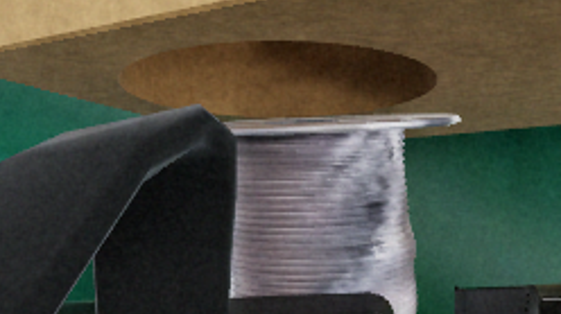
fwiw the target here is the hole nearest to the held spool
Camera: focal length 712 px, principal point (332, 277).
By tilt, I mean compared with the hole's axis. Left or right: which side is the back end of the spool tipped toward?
Right
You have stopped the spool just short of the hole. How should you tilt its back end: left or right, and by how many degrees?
Left, 2.0°
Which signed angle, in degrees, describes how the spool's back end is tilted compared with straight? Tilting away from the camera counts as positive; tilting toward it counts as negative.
+12.1°
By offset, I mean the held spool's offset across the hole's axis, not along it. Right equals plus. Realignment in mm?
-5.4 mm
